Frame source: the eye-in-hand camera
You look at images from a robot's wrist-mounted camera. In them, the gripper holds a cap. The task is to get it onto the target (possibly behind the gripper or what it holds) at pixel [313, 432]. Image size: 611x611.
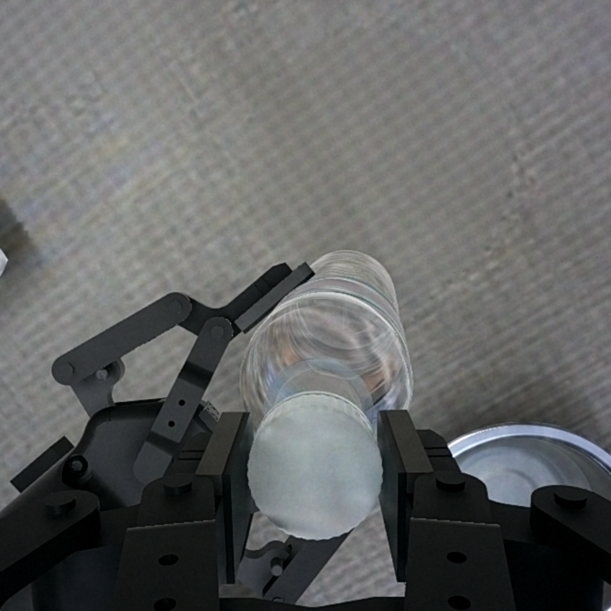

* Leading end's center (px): [315, 453]
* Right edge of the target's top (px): [360, 442]
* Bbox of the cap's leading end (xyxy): [252, 390, 378, 516]
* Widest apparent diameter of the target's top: 95 px
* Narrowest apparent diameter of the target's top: 88 px
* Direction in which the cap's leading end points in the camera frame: [0.03, -0.04, 1.00]
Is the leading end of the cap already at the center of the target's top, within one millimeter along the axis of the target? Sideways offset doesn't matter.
No
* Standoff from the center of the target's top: 14.2 mm
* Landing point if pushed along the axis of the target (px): [319, 432]
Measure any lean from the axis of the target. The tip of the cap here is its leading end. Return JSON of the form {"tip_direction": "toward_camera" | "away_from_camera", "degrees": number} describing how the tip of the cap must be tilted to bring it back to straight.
{"tip_direction": "toward_camera", "degrees": 9}
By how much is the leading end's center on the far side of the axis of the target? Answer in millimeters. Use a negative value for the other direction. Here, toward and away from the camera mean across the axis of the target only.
-0.3
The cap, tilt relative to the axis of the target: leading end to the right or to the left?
Left
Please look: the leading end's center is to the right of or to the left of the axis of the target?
Right
